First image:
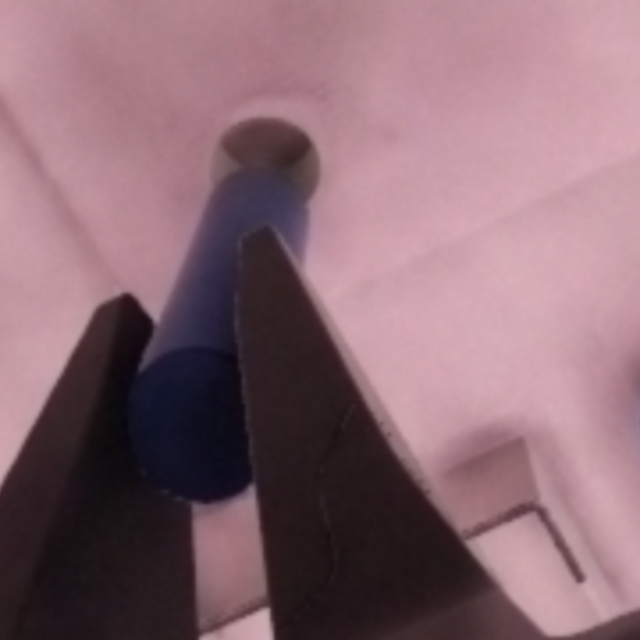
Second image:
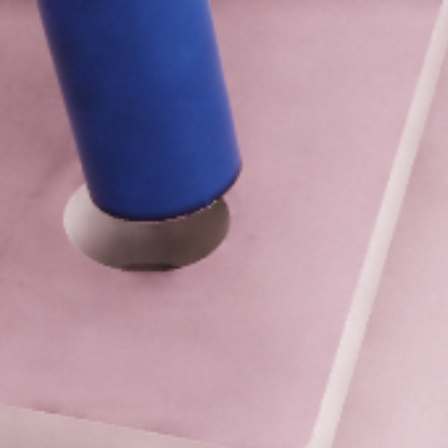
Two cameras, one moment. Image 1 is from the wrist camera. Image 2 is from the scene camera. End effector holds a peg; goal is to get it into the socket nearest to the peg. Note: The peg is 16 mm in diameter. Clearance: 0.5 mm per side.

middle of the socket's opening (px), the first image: [264, 169]
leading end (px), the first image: [257, 220]
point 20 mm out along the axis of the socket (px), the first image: [261, 249]
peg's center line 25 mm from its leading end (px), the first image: [233, 304]
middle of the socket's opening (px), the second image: [147, 217]
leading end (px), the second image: [165, 177]
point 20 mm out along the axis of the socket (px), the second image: [144, 57]
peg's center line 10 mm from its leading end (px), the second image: [145, 94]
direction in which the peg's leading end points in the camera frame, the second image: [0.16, 0.70, 0.70]
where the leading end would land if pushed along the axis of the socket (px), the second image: [166, 236]
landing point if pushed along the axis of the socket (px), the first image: [258, 190]
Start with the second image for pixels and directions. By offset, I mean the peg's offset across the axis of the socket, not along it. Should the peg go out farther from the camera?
Yes
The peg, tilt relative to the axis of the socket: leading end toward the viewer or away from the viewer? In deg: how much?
4° toward
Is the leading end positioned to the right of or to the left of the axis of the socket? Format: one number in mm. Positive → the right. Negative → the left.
+2.0
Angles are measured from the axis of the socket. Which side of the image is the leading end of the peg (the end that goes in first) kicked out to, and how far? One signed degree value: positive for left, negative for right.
-11°
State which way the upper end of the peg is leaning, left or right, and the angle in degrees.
Left, 11 degrees
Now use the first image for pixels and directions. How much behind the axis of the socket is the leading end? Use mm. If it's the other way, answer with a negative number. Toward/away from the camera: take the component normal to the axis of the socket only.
+3.7
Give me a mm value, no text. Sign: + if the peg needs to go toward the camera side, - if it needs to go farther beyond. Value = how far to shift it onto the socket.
3.7
